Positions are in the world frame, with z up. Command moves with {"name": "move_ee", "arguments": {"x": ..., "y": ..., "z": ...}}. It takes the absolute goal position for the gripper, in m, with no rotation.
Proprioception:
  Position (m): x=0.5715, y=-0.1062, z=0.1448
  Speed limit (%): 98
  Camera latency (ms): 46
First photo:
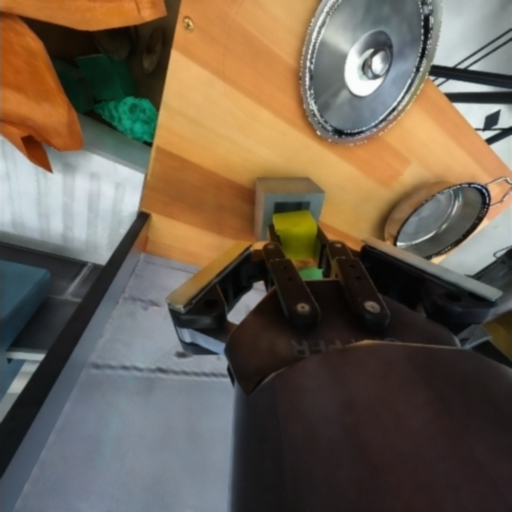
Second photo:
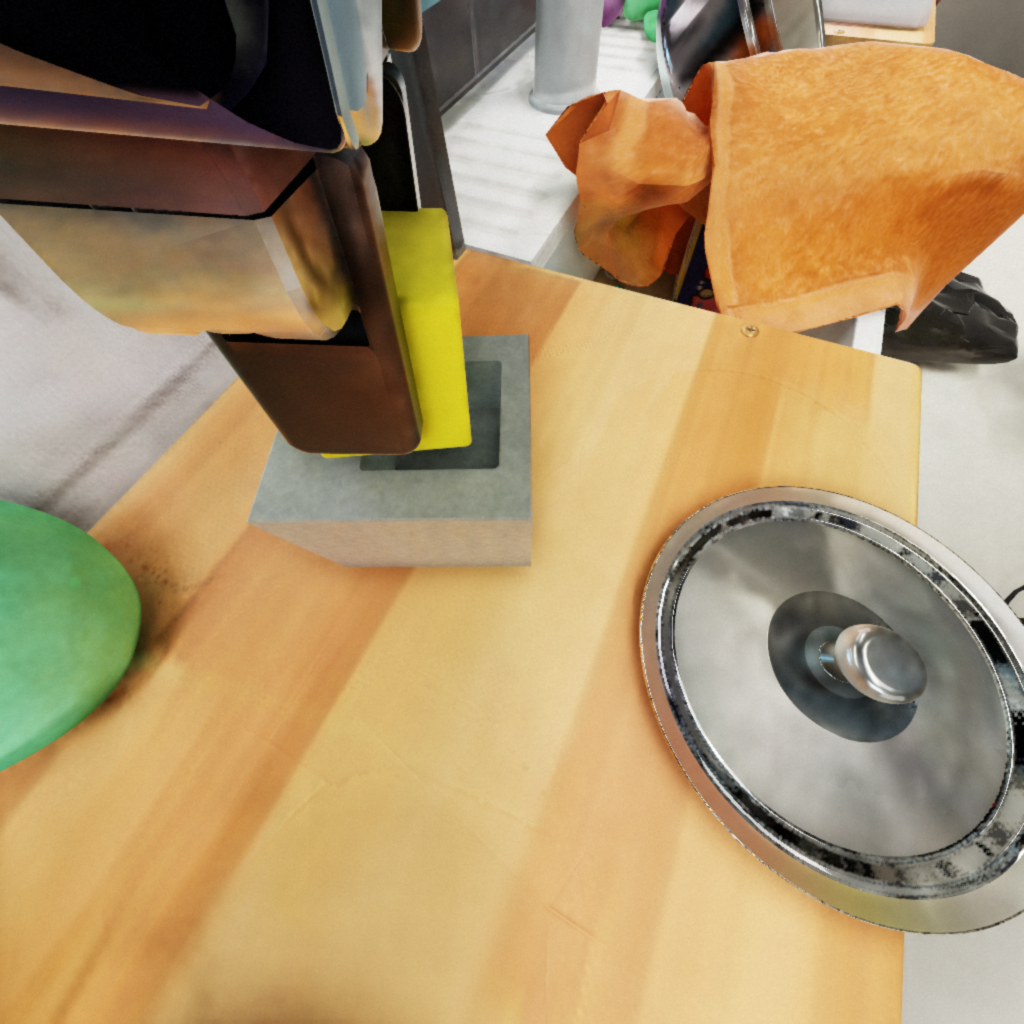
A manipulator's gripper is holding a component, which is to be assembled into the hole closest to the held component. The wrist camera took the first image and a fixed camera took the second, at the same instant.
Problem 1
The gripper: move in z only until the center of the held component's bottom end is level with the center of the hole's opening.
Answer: {"name": "move_ee", "arguments": {"x": 0.5715, "y": -0.1062, "z": 0.1411}}
